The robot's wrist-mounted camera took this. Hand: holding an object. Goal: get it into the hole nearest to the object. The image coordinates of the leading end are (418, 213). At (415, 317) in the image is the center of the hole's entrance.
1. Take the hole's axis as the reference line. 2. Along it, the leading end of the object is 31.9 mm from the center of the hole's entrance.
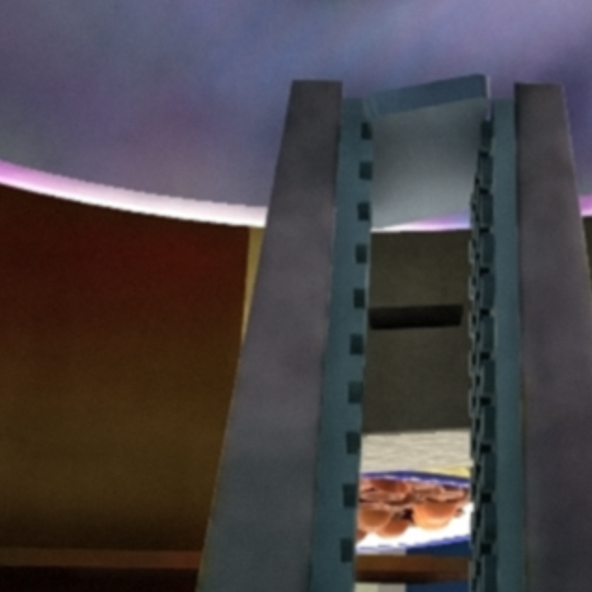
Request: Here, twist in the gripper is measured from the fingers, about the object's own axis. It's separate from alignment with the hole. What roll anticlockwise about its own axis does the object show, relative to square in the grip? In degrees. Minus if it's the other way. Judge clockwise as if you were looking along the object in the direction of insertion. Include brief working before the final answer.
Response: Across its leading end, its midline runs from (366, 223) to (468, 202)
Square in the fingers, that would run from (365, 212) to (469, 213)
So it's rolled about 13° anticlockwise
Answer: 13
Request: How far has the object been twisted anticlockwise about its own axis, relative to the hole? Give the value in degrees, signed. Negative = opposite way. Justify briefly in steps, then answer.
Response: Across its leading end, its midline runs from (366, 223) to (468, 202)
Matched to the hole, that would run from (365, 214) to (469, 211)
So it's rolled about 11° anticlockwise
Answer: 11
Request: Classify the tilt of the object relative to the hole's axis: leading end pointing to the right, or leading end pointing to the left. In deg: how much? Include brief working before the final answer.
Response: Leading end at (418, 213)
30 mm back along its center line: (428, 111)
If it were straight, that would be at (420, 106)
The difference has a component of 7.8 px to the right
At about 10.54 px/mm, that's 7.8 / 10.54 = 0.7 mm
Its back end leans asin(0.7 / 30) = 1° that way, so its leading end points to the left
Answer: 1 deg left
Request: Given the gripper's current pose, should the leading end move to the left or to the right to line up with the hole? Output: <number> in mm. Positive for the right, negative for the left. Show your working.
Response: Leading end at (418, 213), hole at (415, 317)
Gap along the axis ≈ 31.9 mm
Pushed straight in, it lands at (416, 293)
Its miss has a component of 0.2 px to the right
Scale that way ≈ 7.55 px/mm
Offset = 0.2 / 7.55 = 0.0 mm
Answer: 0.0
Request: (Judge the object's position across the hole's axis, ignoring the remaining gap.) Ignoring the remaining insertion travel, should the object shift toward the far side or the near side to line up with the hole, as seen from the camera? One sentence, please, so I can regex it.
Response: It should shift toward the near side.
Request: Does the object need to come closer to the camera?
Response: Yes.
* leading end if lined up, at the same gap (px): (417, 239)
